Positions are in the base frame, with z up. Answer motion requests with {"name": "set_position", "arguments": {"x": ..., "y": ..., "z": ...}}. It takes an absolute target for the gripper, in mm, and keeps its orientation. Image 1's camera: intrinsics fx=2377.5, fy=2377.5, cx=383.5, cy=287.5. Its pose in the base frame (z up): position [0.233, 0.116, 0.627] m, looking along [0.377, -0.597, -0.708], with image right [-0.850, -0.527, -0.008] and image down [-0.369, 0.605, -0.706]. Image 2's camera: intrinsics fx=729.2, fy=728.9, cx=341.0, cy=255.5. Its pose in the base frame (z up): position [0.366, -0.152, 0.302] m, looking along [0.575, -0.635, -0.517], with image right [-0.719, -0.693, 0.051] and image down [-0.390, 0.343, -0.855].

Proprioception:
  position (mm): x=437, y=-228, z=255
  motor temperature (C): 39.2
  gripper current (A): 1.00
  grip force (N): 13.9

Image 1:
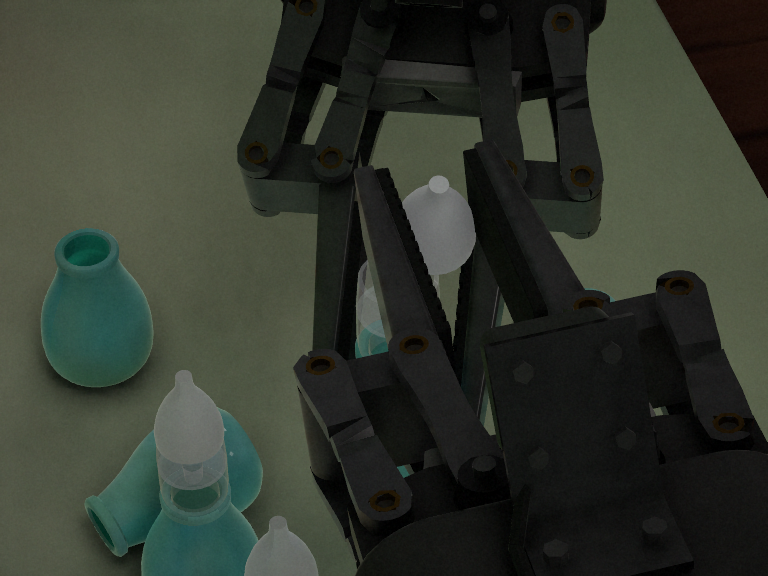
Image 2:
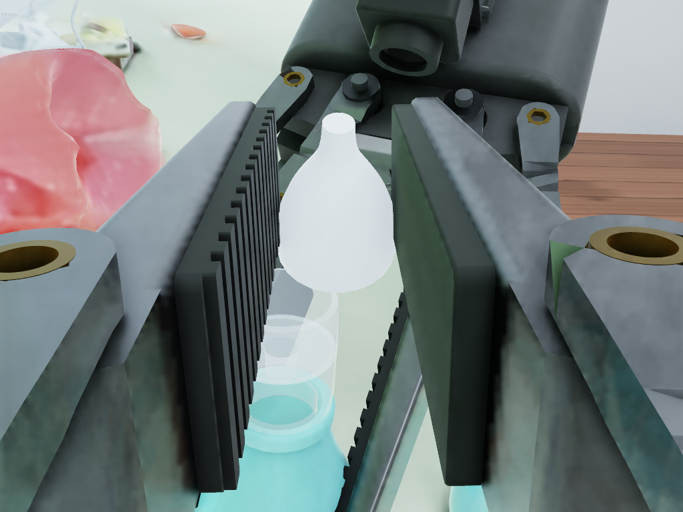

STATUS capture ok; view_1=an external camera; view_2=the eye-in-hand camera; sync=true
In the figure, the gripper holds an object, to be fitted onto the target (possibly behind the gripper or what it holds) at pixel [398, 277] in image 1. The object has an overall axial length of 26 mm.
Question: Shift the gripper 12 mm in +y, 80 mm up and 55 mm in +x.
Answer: {"name": "set_position", "arguments": {"x": 492, "y": -216, "z": 335}}
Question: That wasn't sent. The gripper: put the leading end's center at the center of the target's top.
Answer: {"name": "set_position", "arguments": {"x": 442, "y": -221, "z": 246}}
